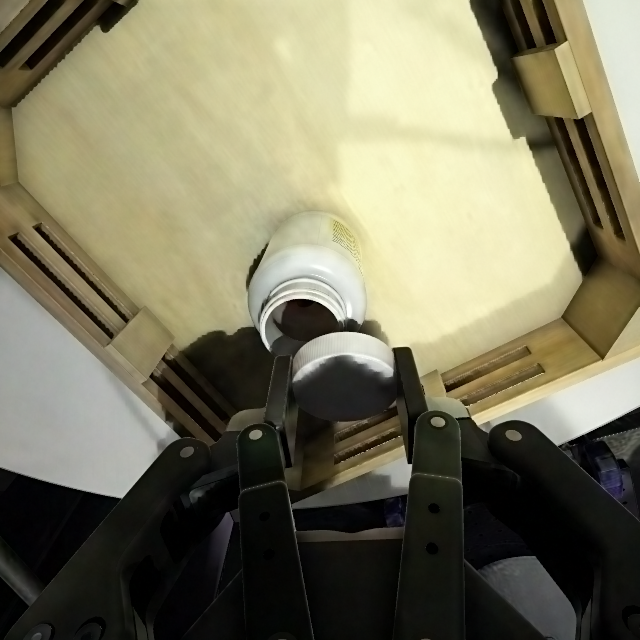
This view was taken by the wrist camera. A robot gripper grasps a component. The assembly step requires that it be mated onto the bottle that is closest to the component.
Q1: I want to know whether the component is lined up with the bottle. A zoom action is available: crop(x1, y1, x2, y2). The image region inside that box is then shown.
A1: crop(180, 140, 500, 460)
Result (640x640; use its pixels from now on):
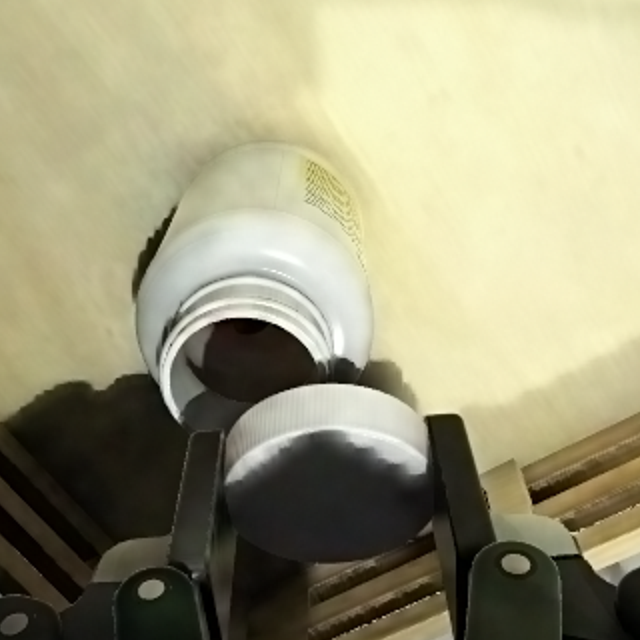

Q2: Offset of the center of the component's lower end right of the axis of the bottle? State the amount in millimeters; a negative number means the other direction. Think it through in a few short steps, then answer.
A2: Leading end at (328, 457), bottle at (244, 386)
Gap along the axis ≈ 16.4 mm
Pushed straight on, it lands at (327, 412)
Its miss has a component of 84.9 px right
Scale that way ≈ 4.76 px/mm
Offset = 84.9 / 4.76 = 17.8 mm
Answer: 17.8

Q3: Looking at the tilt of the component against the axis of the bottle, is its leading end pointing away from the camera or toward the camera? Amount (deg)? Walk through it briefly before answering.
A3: If it were straight, the component would be seen about 35° from end-on
It's seen about 50° from end-on
Its tail end leans 50 - 35 = 15° away from the camera, so its leading end points toward the camera
Answer: Toward, 15 degrees

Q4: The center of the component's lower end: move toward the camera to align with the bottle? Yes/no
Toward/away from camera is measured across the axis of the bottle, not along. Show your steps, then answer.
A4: Leading end at (328, 457), bottle at (244, 386)
Gap along the axis ≈ 16.4 mm
Pushed straight on, it lands at (327, 412)
Its miss has a component of 20.3 px away from the camera
Scale that way ≈ 4.08 px/mm
Offset = 20.3 / 4.08 = 5.0 mm
Answer: Yes

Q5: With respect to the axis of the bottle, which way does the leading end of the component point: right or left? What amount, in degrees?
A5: Left, 3 degrees

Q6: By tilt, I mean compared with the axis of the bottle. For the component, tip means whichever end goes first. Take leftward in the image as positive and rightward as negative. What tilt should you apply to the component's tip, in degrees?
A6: -3°

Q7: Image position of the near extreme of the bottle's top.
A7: (248, 309)

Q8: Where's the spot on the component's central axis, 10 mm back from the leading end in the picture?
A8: (330, 498)

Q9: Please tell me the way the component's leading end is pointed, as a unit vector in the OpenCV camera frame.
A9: [0.00, -0.68, 0.73]

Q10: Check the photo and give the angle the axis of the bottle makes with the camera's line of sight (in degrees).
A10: 31 degrees

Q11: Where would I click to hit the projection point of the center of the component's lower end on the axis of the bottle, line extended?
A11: (237, 429)

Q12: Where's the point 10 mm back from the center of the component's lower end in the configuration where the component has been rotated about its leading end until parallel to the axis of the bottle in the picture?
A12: (328, 488)

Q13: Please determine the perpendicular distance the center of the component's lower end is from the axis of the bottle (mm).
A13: 18.5 mm
